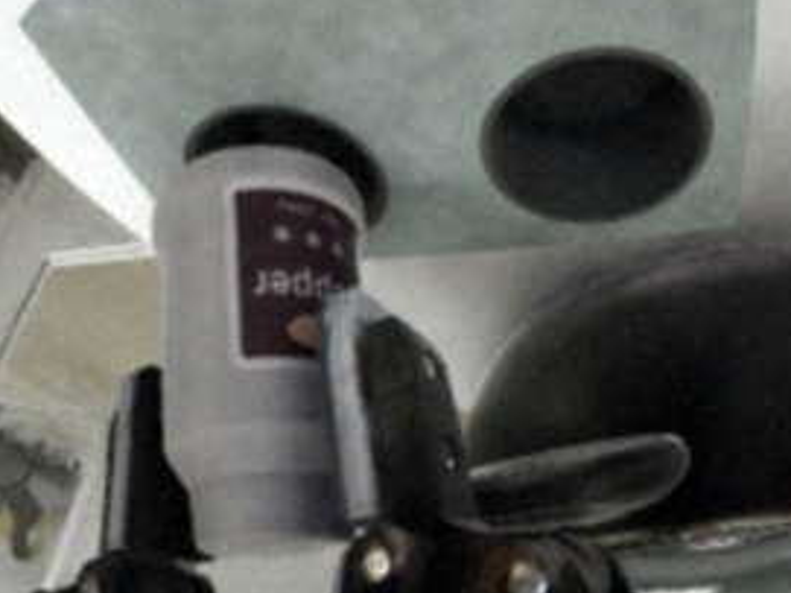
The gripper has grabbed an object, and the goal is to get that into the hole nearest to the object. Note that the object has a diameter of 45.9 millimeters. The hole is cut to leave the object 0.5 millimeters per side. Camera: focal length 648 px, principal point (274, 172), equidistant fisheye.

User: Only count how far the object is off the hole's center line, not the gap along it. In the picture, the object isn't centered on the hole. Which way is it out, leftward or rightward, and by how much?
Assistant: Leftward, 3.5 mm

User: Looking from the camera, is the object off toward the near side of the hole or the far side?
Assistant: Near side

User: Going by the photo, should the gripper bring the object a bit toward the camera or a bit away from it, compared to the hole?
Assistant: A bit away from the camera, 6.7 mm.

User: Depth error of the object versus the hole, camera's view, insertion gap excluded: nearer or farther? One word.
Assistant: nearer

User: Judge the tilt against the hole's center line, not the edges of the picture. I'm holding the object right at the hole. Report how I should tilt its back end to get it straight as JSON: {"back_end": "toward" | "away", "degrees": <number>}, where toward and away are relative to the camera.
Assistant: {"back_end": "away", "degrees": 3.3}

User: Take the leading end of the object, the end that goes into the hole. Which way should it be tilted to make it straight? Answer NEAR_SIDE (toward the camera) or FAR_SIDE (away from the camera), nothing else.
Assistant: NEAR_SIDE

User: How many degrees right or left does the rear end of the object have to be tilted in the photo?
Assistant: 15.7° left.

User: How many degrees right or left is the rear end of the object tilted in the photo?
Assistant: 15.7° right.

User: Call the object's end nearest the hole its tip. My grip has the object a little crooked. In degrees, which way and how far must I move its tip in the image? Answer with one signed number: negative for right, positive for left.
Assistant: -15.7°
